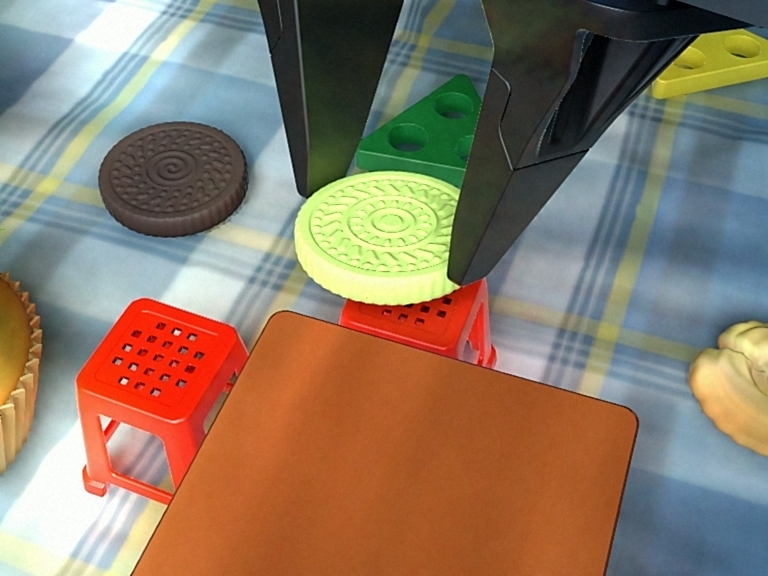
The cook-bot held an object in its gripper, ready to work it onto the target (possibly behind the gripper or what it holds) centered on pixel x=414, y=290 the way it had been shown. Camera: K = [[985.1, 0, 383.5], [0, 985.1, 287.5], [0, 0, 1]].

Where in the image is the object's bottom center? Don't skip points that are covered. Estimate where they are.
[390, 246]
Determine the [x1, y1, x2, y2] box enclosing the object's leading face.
[296, 194, 485, 307]
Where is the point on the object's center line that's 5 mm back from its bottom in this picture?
[391, 229]
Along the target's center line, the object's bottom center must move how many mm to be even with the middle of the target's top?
7 mm
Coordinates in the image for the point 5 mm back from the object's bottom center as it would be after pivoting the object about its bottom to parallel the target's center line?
[390, 232]
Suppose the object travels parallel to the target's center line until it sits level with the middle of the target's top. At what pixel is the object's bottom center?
[390, 267]
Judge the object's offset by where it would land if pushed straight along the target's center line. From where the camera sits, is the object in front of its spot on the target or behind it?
behind
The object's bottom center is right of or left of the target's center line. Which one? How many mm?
Left, 6 mm
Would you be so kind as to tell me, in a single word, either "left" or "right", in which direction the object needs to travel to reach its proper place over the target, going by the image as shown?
right
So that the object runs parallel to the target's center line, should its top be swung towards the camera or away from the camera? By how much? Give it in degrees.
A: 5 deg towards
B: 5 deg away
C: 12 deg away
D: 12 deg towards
D
